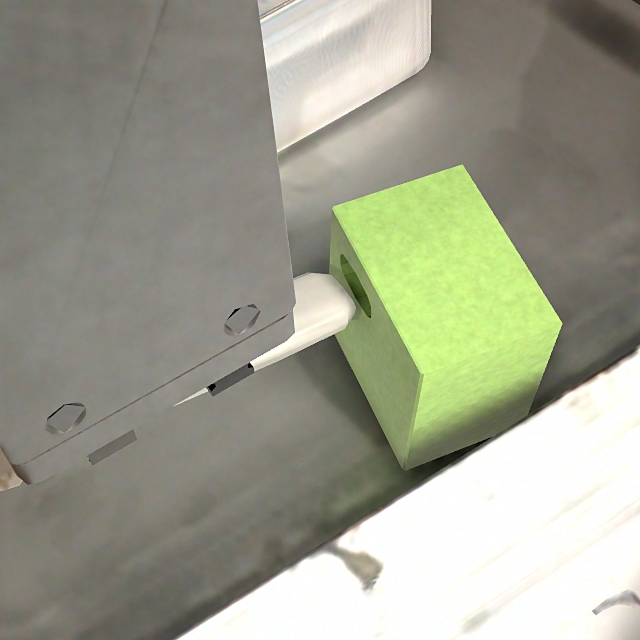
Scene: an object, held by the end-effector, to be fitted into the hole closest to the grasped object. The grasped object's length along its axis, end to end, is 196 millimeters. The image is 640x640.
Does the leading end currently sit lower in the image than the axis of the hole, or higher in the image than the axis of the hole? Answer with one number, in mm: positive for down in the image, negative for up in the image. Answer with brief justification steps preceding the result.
Leading end at x=344, y=292, hole at x=355, y=285
Gap along the axis ≈ 3.0 mm
Pushed straight in, it lands at x=354, y=288
Its miss has a component of 2.8 px down in the image
Scale that way ≈ 3.64 px/mm
Offset = 2.8 / 3.64 = 0.8 mm
Final answer: +0.8
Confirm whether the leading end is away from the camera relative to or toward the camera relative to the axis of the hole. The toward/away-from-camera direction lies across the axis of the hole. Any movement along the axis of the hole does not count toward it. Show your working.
Leading end at x=344, y=292, hole at x=355, y=285
Gap along the axis ≈ 3.0 mm
Pushed straight in, it lands at x=354, y=288
Its miss has a component of 1.7 px away from the camera
Scale that way ≈ 0.94 px/mm
Offset = 1.7 / 0.94 = 1.8 mm
Final answer: Away
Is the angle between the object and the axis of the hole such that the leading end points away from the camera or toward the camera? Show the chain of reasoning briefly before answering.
If it were straight, the object would be seen about 76° from end-on
It's seen about 66° from end-on
Its back end leans 76 - 66 = 10° toward the camera, so its leading end points away from the camera
Final answer: Away
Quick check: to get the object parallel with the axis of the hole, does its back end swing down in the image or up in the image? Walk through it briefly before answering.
Leading end at x=344, y=292
10 mm back along its center line: x=313, y=305
If it were straight, that would be at x=311, y=303
The difference has a component of 2.5 px down in the image
At about 3.68 px/mm, that's 2.5 / 3.68 = 0.7 mm
Its back end leans asin(0.7 / 10) = 4° that way, so its leading end points up in the image
Final answer: Up
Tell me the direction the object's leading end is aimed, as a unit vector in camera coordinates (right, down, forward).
[0.85, -0.37, 0.37]
